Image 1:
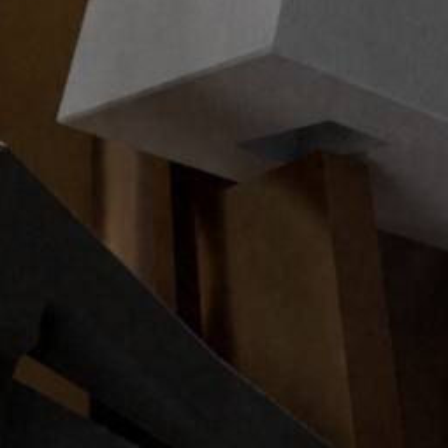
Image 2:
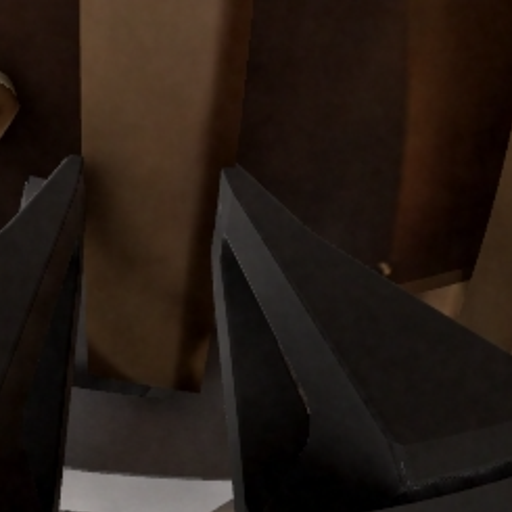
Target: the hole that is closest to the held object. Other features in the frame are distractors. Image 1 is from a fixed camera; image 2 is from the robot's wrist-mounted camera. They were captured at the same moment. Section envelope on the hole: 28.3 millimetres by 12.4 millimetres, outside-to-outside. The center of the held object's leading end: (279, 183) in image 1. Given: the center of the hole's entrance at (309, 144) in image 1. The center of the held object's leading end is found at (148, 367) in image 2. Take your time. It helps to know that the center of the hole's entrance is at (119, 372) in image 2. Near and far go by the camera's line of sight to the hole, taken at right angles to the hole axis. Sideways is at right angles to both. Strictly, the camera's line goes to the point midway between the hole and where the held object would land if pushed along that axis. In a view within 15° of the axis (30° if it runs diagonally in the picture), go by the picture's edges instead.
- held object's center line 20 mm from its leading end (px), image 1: (291, 304)
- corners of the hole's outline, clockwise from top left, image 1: (230, 145), (329, 120), (393, 144), (291, 166)
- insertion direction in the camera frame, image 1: [0.14, -0.92, 0.37]
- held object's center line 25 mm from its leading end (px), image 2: (152, 298)
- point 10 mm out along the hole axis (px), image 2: (130, 354)
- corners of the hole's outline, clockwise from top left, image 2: (66, 343), (172, 358), (174, 399), (62, 385)
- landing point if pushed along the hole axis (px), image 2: (140, 377)
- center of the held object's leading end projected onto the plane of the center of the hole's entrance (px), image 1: (286, 147)

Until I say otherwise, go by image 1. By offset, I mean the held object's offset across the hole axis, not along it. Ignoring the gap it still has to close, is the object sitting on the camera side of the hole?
No

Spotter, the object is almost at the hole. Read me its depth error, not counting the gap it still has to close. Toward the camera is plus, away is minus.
-4.3 mm

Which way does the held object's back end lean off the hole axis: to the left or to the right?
right

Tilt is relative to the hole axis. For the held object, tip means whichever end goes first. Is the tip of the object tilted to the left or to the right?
The tip is tilted to the left.

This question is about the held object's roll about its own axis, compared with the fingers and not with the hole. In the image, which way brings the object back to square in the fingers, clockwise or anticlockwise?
anticlockwise

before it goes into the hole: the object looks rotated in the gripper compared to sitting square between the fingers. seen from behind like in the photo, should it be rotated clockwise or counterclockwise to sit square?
counterclockwise

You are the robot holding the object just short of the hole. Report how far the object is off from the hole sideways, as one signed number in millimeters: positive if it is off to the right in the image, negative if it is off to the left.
-3.5 mm

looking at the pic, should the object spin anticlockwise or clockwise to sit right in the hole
anticlockwise

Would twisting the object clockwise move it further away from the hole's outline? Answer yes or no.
Yes

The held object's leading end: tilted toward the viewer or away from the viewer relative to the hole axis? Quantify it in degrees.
away, 7 degrees

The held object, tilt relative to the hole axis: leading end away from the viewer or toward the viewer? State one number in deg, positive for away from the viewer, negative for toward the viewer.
7
